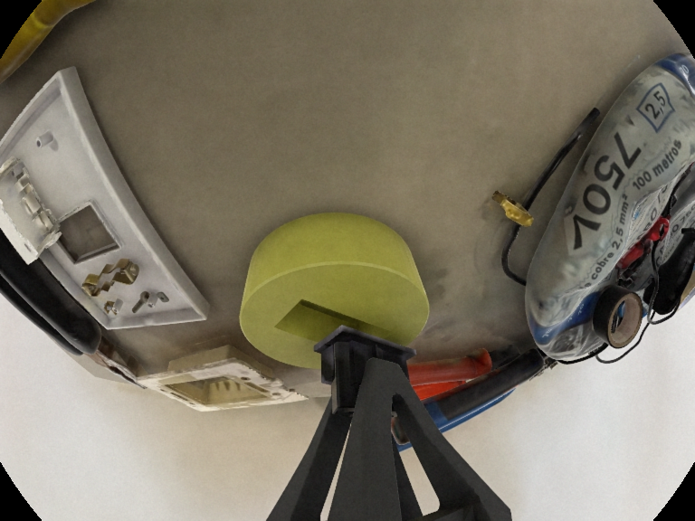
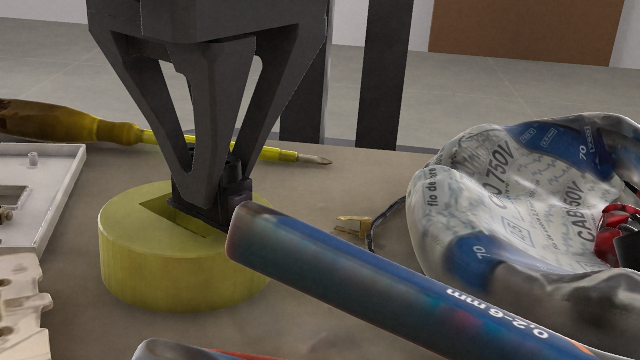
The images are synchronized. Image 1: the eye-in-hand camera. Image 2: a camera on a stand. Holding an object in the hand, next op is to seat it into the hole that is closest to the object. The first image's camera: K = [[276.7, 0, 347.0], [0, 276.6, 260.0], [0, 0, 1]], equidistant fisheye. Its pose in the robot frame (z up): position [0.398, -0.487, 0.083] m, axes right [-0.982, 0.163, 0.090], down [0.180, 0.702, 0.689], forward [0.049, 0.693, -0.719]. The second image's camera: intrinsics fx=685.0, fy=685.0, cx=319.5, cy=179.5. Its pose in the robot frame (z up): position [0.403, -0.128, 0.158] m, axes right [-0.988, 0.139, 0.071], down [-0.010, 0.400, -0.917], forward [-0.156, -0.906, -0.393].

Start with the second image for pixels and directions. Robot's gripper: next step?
Move the object 10.6 mm left and 10.0 mm away from the camera. Then guide it straight in.
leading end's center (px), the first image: (367, 348)
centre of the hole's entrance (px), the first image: (335, 331)
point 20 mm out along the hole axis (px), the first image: (339, 378)
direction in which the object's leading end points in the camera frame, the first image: [-0.08, -0.68, 0.72]
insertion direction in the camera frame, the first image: [-0.09, -0.69, 0.72]
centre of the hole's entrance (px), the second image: (188, 212)
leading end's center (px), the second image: (214, 213)
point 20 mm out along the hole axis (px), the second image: (188, 169)
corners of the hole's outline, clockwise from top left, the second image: (136, 204), (175, 190), (242, 222), (203, 238)
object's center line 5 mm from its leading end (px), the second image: (214, 202)
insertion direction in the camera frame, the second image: [-0.07, 0.92, 0.39]
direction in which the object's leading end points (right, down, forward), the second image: [-0.06, 0.92, 0.39]
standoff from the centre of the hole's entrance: 4.8 mm
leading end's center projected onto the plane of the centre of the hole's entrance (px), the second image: (214, 223)
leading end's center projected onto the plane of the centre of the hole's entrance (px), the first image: (365, 338)
